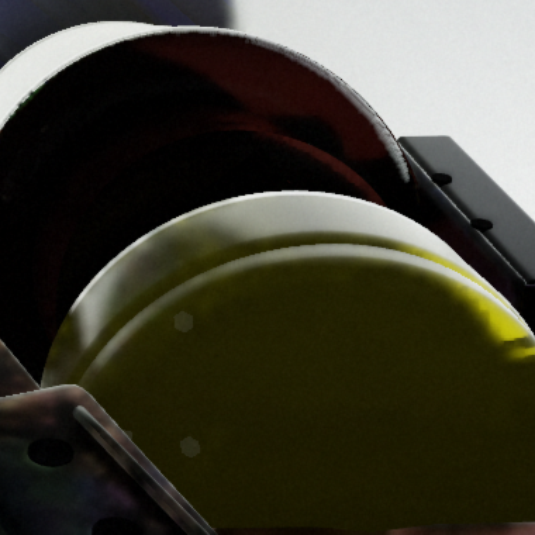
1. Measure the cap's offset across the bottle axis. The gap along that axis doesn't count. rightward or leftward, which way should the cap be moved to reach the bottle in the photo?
leftward
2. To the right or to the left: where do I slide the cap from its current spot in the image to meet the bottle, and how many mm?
To the left, 2 mm
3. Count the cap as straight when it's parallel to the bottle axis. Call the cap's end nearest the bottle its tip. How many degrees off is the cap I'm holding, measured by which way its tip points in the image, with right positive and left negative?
-3°
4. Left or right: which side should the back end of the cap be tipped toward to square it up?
Left
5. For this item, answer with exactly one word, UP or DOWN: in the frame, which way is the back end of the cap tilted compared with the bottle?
DOWN
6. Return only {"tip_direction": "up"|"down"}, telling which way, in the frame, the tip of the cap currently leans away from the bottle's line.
{"tip_direction": "up"}
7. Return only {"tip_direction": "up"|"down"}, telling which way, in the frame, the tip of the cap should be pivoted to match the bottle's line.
{"tip_direction": "down"}
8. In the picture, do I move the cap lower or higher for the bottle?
Move it higher in the picture.
